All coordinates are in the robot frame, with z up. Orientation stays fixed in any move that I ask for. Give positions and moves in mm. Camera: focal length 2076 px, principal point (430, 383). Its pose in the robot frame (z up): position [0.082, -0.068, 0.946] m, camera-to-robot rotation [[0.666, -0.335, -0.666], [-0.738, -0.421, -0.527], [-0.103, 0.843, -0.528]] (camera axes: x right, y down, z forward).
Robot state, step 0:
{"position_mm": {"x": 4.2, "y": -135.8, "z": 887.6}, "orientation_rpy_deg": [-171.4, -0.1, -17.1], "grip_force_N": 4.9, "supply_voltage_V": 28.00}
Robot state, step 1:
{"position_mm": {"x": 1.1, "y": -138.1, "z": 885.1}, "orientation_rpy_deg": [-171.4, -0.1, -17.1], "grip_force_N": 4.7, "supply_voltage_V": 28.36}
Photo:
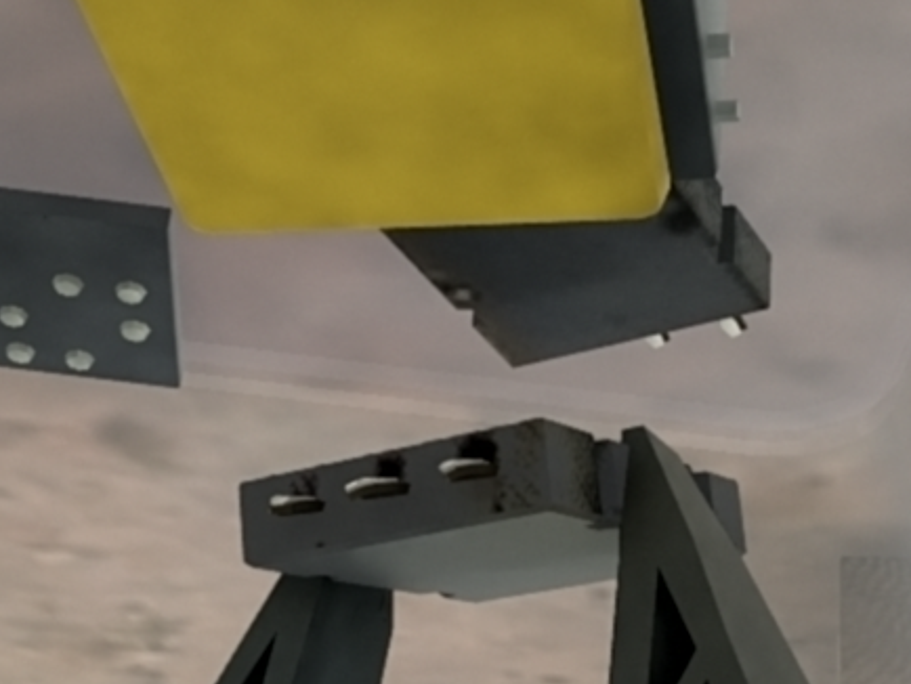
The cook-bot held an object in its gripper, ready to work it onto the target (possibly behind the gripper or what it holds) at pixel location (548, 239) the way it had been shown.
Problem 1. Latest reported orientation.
[-171.4, -0.1, -17.1]
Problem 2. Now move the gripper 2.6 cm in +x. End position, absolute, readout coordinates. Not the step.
{"x": 27.1, "y": -138.1, "z": 885.1}
